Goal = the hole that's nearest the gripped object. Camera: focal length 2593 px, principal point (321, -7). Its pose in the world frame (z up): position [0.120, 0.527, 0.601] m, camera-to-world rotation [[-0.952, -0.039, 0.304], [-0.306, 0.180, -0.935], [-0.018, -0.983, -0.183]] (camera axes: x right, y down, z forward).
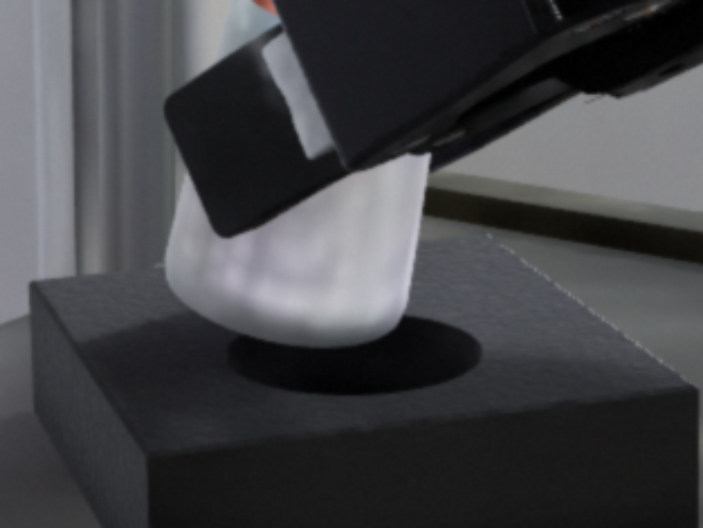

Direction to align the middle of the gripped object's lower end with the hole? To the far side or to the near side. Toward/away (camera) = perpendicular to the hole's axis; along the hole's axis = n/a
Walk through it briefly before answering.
Bottom at (283, 291), hole at (353, 352)
Gap along the axis ≈ 6.4 mm
Pushed straight in, it lands at (284, 333)
Its miss has a component of 19.5 px to the far side
Scale that way ≈ 2.21 px/mm
Offset = 19.5 / 2.21 = 8.8 mm
=> near side
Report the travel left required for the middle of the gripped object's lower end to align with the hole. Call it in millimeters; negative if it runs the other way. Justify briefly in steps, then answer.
Bottom at (283, 291), hole at (353, 352)
Gap along the axis ≈ 6.4 mm
Pushed straight in, it lands at (284, 333)
Its miss has a component of 68.6 px left
Scale that way ≈ 7.01 px/mm
Offset = 68.6 / 7.01 = 9.8 mm
=> -9.8
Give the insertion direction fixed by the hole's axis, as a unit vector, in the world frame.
[0.00, 0.00, -1.00]
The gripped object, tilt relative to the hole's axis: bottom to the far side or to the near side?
far side
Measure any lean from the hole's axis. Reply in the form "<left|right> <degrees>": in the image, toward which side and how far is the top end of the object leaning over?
right 12
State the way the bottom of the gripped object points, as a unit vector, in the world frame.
[0.24, -0.08, -0.97]
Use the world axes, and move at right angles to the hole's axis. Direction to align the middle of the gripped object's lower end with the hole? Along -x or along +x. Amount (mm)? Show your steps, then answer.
Move right ≈ 9.8 mm, along [-0.95, -0.31, 0.00]
Move to the far side ≈ -8.8 mm, along [0.31, -0.95, 0.00]
x: 9.8 × -0.95 + -8.8 × 0.31 = -12.0 mm
=> 12.0 mm -x
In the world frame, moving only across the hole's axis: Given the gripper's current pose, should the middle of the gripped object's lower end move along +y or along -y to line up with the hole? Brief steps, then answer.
Move right ≈ 9.8 mm, along [-0.95, -0.31, 0.00]
Move to the far side ≈ -8.8 mm, along [0.31, -0.95, 0.00]
y: 9.8 × -0.31 + -8.8 × -0.95 = 5.3 mm
=> +y
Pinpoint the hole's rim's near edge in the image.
(356, 395)
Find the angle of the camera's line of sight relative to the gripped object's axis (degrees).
64
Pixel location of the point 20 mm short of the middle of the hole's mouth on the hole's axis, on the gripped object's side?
(351, 214)
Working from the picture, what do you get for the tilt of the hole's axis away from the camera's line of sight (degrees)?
72
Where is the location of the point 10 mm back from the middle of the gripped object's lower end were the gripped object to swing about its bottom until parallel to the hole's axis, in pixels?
(282, 223)
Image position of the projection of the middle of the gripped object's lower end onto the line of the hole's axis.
(352, 308)
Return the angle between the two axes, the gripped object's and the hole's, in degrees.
15
